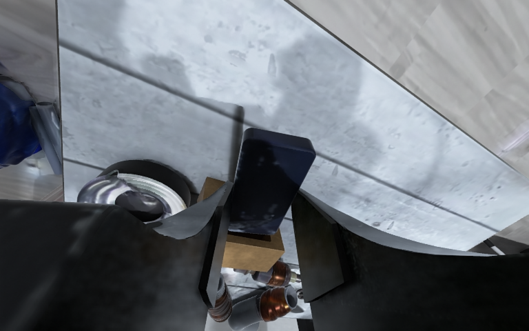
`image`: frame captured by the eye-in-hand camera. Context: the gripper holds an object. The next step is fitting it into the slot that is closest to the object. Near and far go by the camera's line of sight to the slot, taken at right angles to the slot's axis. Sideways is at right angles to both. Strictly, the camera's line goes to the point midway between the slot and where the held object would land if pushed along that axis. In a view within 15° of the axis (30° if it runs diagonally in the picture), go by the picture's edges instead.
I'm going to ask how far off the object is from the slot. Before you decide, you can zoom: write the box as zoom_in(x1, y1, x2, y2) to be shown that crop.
zoom_in(210, 100, 370, 260)
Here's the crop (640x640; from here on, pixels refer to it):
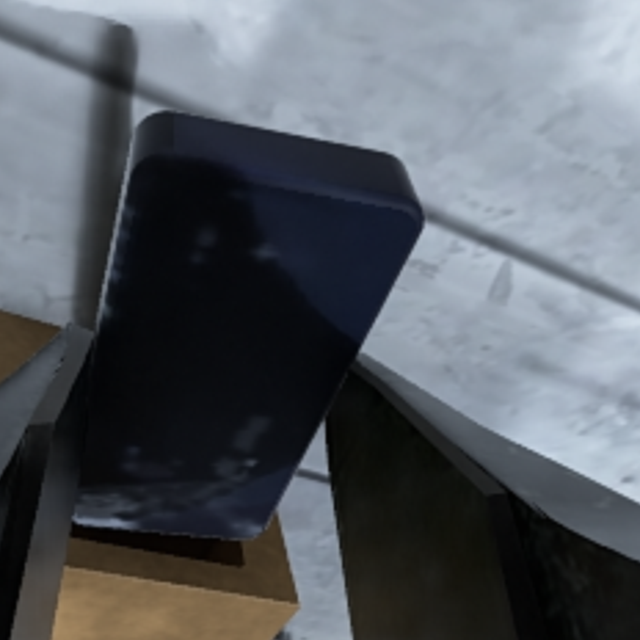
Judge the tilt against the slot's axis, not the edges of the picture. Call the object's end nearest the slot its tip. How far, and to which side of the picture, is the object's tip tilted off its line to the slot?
8° to the right
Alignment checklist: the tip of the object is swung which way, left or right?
right
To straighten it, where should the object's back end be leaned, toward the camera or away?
It should be leaned away from the camera.
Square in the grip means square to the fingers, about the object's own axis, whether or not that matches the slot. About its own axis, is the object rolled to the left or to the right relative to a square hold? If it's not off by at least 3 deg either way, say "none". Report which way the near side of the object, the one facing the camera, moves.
none
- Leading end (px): (163, 506)
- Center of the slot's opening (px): (153, 523)
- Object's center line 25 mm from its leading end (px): (189, 432)
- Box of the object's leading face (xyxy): [66, 469, 254, 544]
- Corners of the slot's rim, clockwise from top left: (58, 476), (235, 513), (245, 568), (56, 534)
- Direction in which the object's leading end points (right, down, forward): [-0.24, 0.75, 0.62]
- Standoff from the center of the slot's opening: 4.9 mm
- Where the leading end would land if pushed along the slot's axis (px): (153, 521)
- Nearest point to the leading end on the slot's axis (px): (163, 508)
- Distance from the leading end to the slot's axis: 0.5 mm
